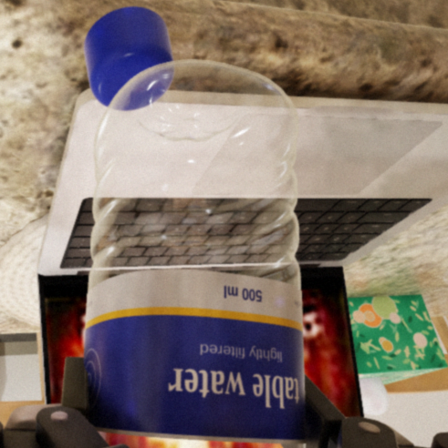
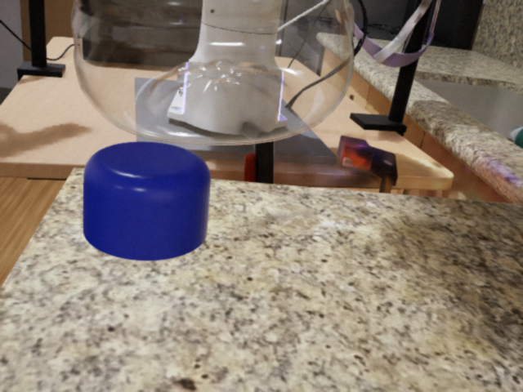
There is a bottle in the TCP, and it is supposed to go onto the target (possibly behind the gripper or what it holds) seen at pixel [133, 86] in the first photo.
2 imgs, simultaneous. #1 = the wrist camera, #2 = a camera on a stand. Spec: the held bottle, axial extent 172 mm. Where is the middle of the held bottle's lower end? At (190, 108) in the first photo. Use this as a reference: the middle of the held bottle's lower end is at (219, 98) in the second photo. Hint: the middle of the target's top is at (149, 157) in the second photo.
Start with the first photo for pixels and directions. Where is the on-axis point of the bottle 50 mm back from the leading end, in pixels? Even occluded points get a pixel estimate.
(188, 248)
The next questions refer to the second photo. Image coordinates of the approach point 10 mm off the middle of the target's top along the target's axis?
(151, 117)
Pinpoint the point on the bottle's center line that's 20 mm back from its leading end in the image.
(217, 17)
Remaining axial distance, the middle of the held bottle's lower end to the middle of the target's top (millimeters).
14 mm
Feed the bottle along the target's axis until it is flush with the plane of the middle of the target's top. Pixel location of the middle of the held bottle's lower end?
(214, 152)
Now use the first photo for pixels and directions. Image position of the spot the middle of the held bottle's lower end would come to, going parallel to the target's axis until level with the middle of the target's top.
(182, 75)
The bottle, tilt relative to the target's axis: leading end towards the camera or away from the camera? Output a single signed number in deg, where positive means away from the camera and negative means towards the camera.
-6
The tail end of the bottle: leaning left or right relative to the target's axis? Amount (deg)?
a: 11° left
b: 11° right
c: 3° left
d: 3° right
a
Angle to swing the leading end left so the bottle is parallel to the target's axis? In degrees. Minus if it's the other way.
11
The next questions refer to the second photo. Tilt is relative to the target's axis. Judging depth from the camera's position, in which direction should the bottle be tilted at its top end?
Away from the camera's position
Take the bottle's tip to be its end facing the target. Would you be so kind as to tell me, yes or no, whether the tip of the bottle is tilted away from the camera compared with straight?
Yes
